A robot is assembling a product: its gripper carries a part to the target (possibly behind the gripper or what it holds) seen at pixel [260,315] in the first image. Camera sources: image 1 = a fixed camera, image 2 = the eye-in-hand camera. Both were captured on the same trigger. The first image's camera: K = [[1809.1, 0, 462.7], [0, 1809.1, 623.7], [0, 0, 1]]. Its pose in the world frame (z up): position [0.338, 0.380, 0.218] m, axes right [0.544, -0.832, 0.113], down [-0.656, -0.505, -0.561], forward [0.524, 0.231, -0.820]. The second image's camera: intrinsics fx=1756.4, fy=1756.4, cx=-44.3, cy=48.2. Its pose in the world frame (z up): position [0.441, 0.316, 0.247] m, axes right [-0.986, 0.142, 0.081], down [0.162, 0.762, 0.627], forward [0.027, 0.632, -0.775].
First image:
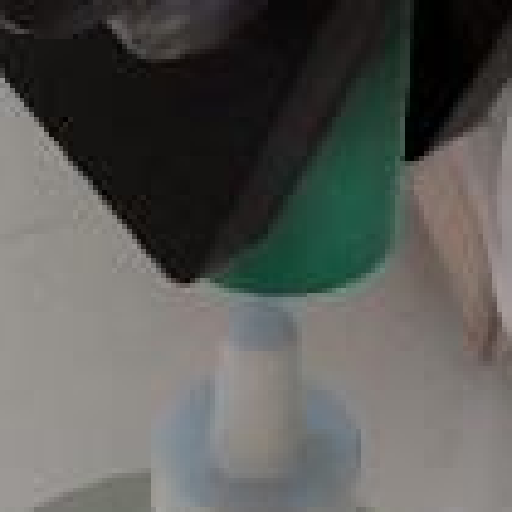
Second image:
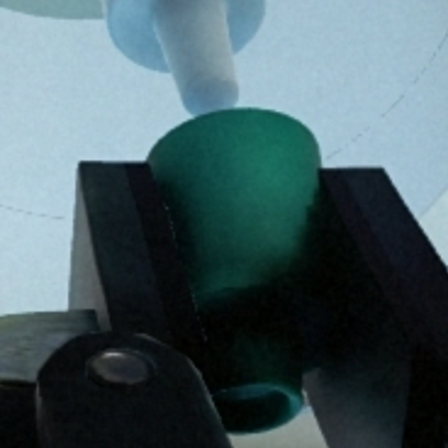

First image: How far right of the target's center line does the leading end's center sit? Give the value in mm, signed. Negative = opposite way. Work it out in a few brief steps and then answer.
Leading end at [281, 235], target at [260, 315]
Gap along the axis ≈ 9.3 mm
Pushed straight on, it lands at [278, 323]
Its miss has a component of 18.0 px right
Scale that way ≈ 12.79 px/mm
Offset = 18.0 / 12.79 = 1.4 mm
Final answer: 1.4
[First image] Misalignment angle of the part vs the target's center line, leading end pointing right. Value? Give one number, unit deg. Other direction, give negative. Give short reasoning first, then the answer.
Leading end at [281, 235]
10 mm back along its center line: [277, 111]
If it were straight, that would be at [286, 130]
The difference has a component of 9.1 px left
At about 14.32 px/mm, that's 9.1 / 14.32 = 0.6 mm
Its back end leans asin(0.6 / 10) = 3° that way, so its leading end points right
Final answer: 3
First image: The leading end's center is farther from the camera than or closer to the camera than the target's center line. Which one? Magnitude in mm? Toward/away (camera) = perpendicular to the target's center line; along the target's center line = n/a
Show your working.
The first image: leading end at [281, 235], target at [260, 315]
The second image: leading end at [229, 157], target at [214, 106]
Let g be the gap along the axis, d the offset away from the first image's camera, and s the offset to the right in the first image
s ≈ 1.4 mm
In the first image it looks 5.9 mm out along the axis: 0.69 g + 0.72 d - 0.01 s = 5.9
In the second image it looks 0.0 mm across the axis (right is positive): -0.9 d - 0.43 s = 0.0
Solving: g = 9.3 mm, d = -0.7 mm
Final answer: 0.7 mm closer
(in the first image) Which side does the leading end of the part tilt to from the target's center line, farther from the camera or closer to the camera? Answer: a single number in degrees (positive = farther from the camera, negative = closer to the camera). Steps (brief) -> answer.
If it were straight, the part would be seen about 46° from end-on
It's seen about 60° from end-on
Its back end leans 60 - 46 = 14° farther from the camera, so its leading end points closer to the camera
Final answer: -14
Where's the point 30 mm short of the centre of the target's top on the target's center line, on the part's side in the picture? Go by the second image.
[279, 324]
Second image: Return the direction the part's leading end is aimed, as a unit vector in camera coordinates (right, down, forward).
[0.04, -0.77, 0.63]
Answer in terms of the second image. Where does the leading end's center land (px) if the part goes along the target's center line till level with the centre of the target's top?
[211, 96]
